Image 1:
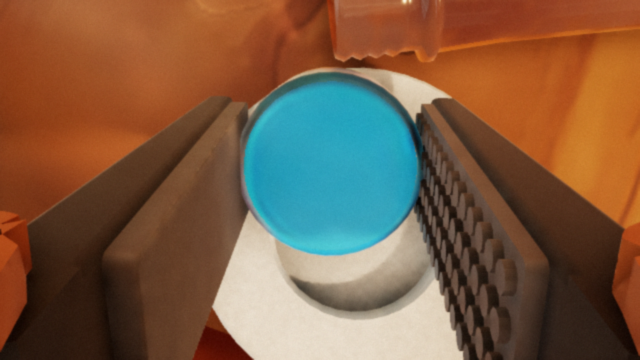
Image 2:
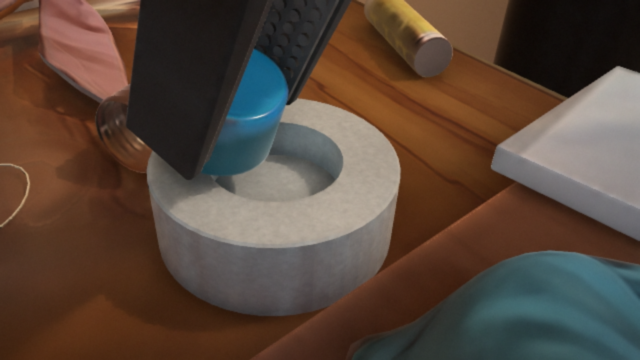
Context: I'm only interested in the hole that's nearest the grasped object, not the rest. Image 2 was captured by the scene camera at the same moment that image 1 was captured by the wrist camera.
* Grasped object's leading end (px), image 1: (331, 147)
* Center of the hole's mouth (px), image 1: (358, 228)
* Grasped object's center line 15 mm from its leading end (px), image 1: (330, 162)
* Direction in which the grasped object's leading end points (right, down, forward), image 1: [0.03, -0.23, 0.97]
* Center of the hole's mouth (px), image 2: (275, 158)
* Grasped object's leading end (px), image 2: (214, 132)
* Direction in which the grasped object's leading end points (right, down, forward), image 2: [-0.29, 0.63, 0.72]
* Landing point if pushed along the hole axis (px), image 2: (215, 148)
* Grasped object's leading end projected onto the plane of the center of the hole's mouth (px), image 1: (330, 151)
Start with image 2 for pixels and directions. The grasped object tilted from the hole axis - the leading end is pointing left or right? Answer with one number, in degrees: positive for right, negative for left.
-13.1
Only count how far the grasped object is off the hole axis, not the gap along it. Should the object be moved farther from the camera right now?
No
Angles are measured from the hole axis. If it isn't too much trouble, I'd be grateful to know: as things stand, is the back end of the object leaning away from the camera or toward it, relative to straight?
Toward
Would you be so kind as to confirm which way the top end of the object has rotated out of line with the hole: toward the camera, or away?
Toward
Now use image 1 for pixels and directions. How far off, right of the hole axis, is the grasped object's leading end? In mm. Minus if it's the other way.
-5.8
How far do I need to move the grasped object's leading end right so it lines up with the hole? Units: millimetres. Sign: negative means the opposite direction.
5.8
